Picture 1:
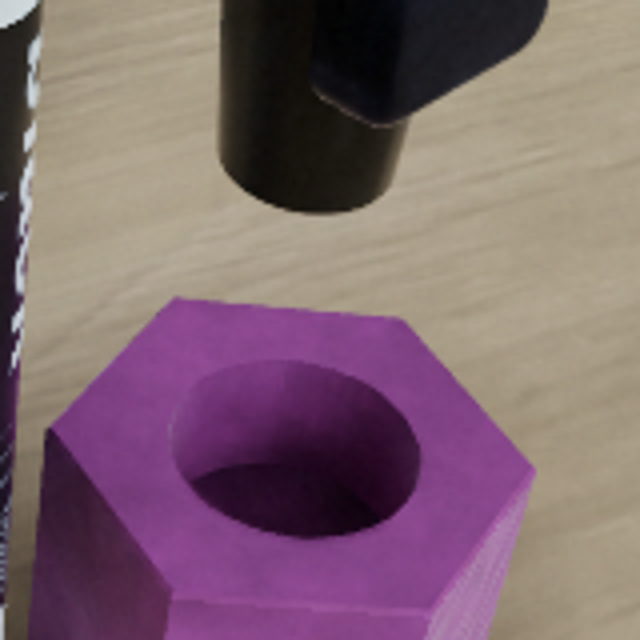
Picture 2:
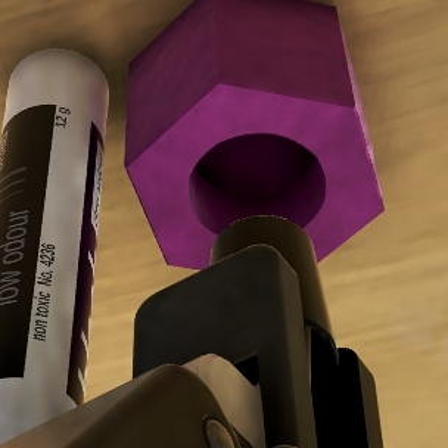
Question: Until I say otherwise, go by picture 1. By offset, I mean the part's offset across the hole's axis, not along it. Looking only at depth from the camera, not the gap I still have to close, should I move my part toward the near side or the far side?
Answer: Toward the near side.
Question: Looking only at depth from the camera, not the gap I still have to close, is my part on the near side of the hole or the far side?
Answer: It's on the far side.
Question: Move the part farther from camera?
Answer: No
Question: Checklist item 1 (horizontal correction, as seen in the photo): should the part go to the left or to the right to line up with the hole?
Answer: Right
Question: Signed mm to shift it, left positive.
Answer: -4 mm
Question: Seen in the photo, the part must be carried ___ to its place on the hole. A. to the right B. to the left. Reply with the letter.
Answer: A
